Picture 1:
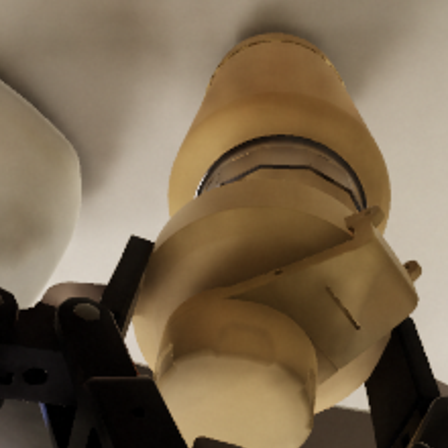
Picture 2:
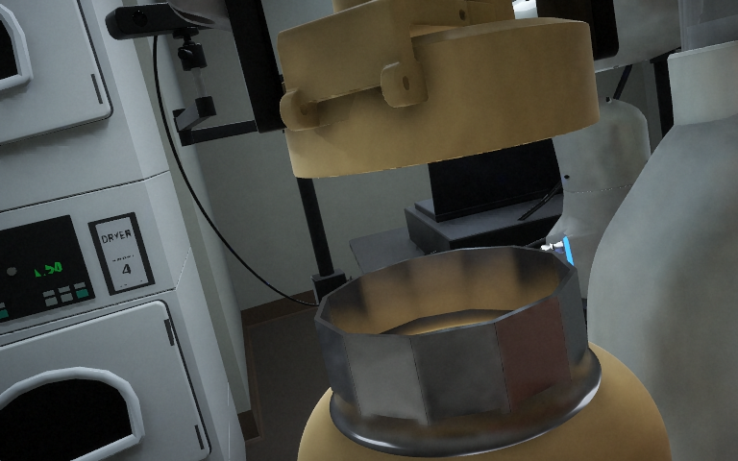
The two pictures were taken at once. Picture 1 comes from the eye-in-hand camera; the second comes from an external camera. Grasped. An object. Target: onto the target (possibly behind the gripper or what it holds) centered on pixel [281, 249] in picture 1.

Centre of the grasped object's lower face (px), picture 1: [264, 289]
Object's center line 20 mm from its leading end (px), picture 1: [261, 327]
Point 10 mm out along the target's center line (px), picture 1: [281, 263]
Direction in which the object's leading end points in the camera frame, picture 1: [0.06, -0.28, 0.96]
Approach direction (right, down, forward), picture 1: [0.04, -0.29, 0.95]
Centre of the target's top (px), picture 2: [439, 284]
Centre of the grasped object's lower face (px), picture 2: [441, 147]
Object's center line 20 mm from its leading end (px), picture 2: [426, 59]
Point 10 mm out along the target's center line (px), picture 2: [431, 244]
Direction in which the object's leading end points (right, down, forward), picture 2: [0.19, 0.96, 0.19]
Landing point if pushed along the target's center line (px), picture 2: [466, 279]
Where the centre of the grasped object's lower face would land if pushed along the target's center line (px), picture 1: [265, 240]
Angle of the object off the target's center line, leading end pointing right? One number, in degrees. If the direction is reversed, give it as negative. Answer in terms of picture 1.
1
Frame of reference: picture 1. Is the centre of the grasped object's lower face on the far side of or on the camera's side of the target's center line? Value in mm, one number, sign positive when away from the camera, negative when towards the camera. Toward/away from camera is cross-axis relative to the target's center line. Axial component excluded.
-3.7
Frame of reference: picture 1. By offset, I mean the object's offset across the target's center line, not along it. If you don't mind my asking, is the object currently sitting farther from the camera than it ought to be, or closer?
closer
